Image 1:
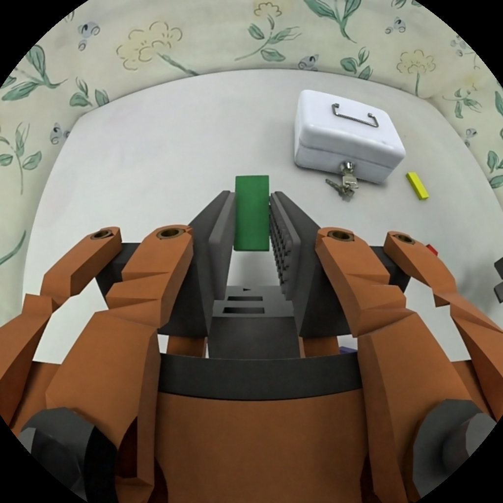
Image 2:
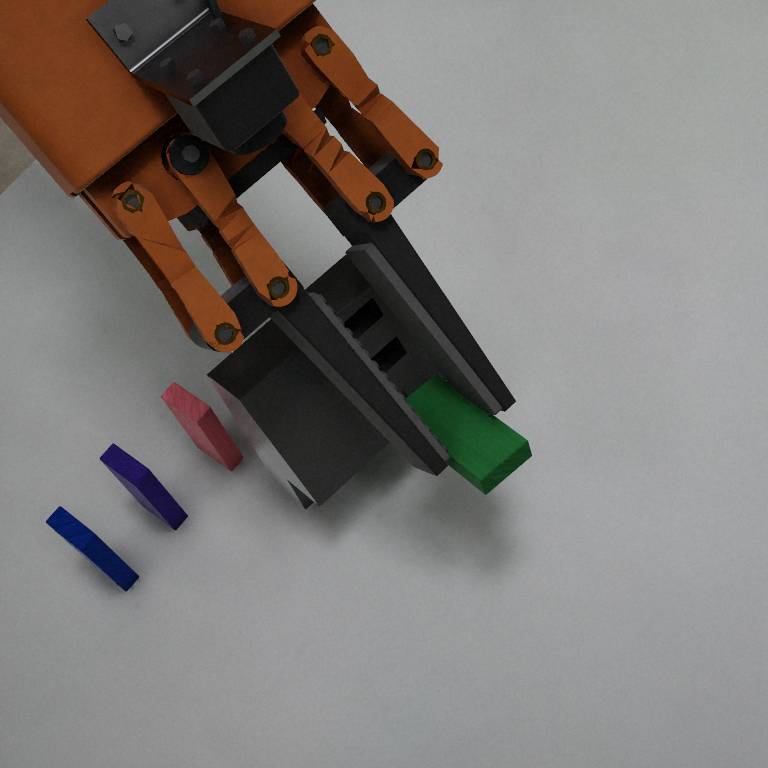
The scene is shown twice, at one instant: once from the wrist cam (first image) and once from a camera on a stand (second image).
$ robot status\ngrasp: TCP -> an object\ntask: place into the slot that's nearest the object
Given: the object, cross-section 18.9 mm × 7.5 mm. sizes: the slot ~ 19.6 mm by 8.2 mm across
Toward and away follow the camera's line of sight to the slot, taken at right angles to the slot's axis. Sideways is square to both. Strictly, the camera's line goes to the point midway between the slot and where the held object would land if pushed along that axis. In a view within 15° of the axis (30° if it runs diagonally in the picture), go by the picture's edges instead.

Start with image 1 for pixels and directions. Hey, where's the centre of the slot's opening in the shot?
[245, 298]
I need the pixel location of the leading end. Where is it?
[251, 250]
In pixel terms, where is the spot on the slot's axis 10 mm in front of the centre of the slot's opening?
[244, 281]
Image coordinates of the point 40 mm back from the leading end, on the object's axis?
[252, 181]
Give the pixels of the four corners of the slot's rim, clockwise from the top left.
[228, 296], [262, 296], [263, 300], [226, 300]
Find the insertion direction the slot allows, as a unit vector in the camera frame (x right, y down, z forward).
[0.00, 1.00, 0.10]
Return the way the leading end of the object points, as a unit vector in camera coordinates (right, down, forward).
[-0.01, 1.00, -0.10]
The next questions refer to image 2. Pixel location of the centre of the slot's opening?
[380, 363]
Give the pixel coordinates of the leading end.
[416, 398]
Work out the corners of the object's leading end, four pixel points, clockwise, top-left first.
[390, 409], [436, 372], [442, 388], [397, 424]
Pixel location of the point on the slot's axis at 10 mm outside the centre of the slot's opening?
[396, 373]
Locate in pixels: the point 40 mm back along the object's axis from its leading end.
[501, 463]
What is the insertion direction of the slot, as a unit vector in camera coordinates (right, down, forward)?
[-0.53, -0.33, 0.78]
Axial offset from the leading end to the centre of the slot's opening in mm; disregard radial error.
26.6 mm
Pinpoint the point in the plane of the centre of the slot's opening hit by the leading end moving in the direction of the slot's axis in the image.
[372, 371]
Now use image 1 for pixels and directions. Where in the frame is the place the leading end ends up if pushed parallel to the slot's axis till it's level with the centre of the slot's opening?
[251, 298]
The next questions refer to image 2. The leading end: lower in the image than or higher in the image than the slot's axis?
lower
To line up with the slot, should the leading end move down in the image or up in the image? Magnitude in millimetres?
up, 3.5 mm
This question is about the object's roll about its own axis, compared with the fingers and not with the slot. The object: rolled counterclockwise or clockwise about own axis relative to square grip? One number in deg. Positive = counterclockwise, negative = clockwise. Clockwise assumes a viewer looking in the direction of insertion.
-6
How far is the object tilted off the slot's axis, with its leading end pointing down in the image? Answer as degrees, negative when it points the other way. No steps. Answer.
-5
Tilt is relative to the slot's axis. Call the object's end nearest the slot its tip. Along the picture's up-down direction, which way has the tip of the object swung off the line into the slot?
Upward
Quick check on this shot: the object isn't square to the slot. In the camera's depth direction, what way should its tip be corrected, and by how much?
Away from the camera, 10°
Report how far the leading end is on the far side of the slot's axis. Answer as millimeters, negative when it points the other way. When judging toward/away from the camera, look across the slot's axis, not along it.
-1.4
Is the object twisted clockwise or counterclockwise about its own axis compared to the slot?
clockwise
